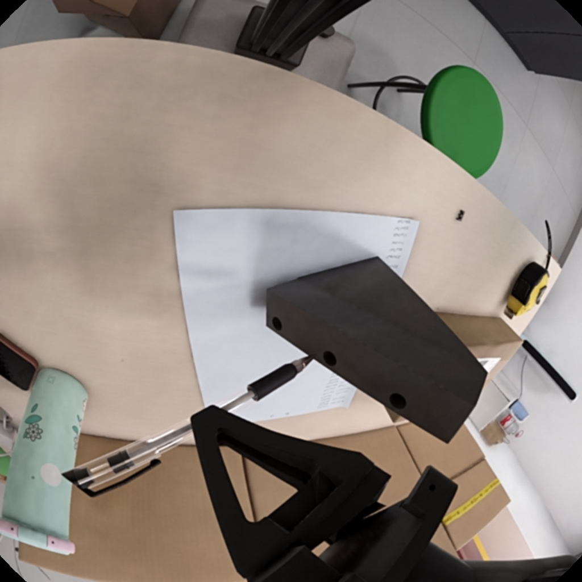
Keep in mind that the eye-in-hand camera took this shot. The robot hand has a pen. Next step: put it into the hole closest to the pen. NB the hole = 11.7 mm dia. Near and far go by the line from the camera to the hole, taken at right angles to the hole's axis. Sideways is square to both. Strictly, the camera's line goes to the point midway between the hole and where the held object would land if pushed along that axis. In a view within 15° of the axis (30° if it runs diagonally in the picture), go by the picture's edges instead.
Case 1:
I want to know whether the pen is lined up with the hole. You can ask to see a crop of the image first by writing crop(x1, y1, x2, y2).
crop(260, 290, 360, 390)
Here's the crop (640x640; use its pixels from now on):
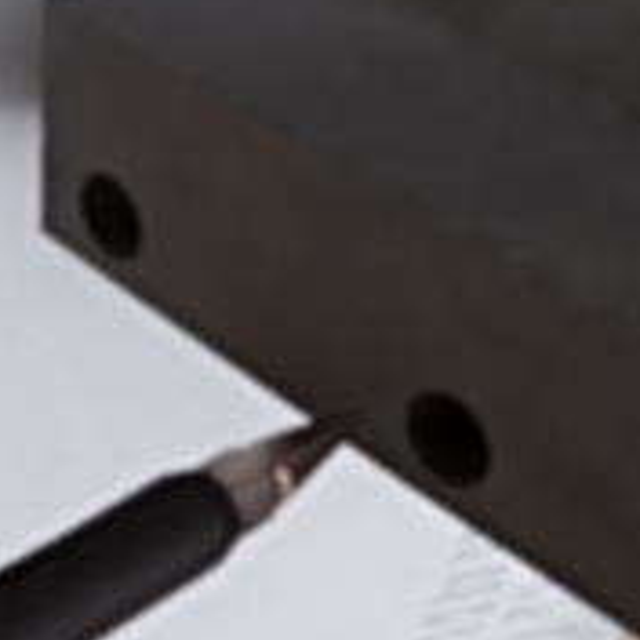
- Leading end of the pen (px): (363, 411)
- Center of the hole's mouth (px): (447, 439)
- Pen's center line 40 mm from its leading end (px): (68, 596)
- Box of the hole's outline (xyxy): [405, 389, 491, 489]
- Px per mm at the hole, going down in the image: 9.4
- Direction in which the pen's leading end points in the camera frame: [0.72, -0.28, 0.64]
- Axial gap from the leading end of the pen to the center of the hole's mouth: 7.2 mm

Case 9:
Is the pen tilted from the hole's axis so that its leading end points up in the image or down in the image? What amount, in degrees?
Up, 1 degree

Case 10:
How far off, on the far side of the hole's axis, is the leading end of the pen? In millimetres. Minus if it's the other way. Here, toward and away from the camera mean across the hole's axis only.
0.3

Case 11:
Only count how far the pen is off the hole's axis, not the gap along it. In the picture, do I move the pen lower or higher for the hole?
Move it lower in the picture.
